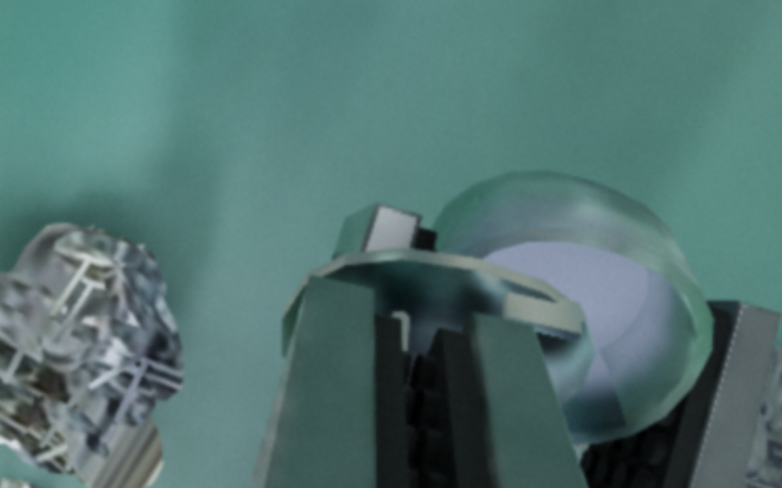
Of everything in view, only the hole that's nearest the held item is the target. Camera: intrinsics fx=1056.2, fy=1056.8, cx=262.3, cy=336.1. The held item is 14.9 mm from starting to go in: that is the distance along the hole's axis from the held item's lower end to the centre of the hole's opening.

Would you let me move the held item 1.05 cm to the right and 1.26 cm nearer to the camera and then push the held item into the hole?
Not yet. That move goes the wrong way. Swing the held item's back end 8.2 deg to the right and 15.8 deg nearer to the camera, pivoting on its leading end. Move the held item 1.05 cm to the right and 1.26 cm further from the camera. Then push it straight in.
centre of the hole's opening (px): (561, 342)
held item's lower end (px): (433, 342)
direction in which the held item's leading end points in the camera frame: [0.14, -0.77, 0.62]
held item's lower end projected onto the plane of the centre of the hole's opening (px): (425, 249)
